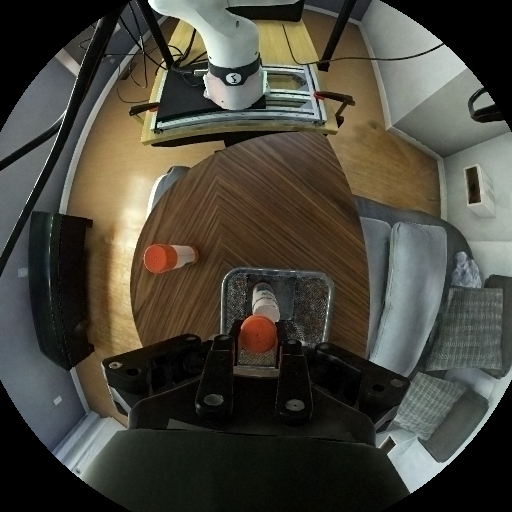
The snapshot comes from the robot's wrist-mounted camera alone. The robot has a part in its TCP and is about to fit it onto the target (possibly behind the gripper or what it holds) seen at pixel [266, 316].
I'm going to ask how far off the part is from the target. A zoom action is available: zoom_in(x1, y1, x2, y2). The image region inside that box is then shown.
zoom_in(220, 280, 320, 380)
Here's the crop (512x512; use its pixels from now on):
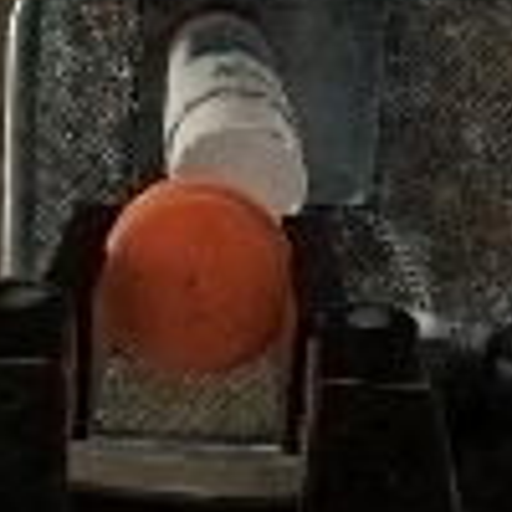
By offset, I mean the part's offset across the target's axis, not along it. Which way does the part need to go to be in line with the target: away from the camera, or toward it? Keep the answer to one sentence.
It needs to go toward the camera.
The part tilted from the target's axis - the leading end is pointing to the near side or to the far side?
Far side
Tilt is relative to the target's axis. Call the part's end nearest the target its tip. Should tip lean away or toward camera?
toward
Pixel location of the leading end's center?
(195, 261)
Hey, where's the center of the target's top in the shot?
(238, 186)
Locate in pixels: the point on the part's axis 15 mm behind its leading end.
(196, 274)
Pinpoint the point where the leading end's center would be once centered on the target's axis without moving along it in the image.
(246, 229)
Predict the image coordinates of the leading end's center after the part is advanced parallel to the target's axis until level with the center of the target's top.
(193, 216)
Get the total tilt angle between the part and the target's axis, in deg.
17°
